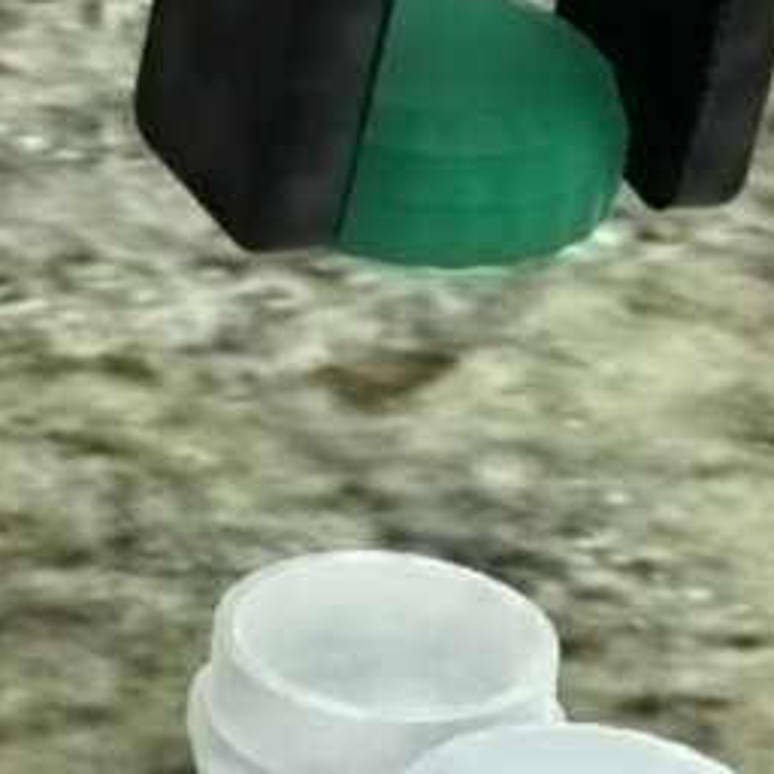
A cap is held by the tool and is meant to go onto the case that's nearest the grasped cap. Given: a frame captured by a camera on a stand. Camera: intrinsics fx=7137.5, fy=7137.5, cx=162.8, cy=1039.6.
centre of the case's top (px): (387,632)
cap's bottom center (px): (409,166)
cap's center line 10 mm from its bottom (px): (426,48)
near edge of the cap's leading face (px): (397,268)
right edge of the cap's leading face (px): (619,195)
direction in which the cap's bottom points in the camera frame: [-0.11, 0.81, 0.57]
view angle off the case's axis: 61°
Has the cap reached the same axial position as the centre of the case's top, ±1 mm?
no
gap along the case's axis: 37.7 mm
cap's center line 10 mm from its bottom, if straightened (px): (422,45)
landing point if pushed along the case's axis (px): (361,604)
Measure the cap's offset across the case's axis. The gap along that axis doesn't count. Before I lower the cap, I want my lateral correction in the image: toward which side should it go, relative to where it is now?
The right.
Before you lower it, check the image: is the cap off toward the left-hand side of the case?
Yes
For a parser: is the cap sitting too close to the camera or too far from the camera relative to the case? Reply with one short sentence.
It is too far from the camera.
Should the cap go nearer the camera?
Yes
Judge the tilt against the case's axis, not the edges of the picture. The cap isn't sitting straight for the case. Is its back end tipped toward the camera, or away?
Toward
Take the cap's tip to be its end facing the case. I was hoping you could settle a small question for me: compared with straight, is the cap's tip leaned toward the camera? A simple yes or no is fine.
No
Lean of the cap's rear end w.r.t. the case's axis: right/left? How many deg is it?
2° right
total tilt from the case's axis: 3°
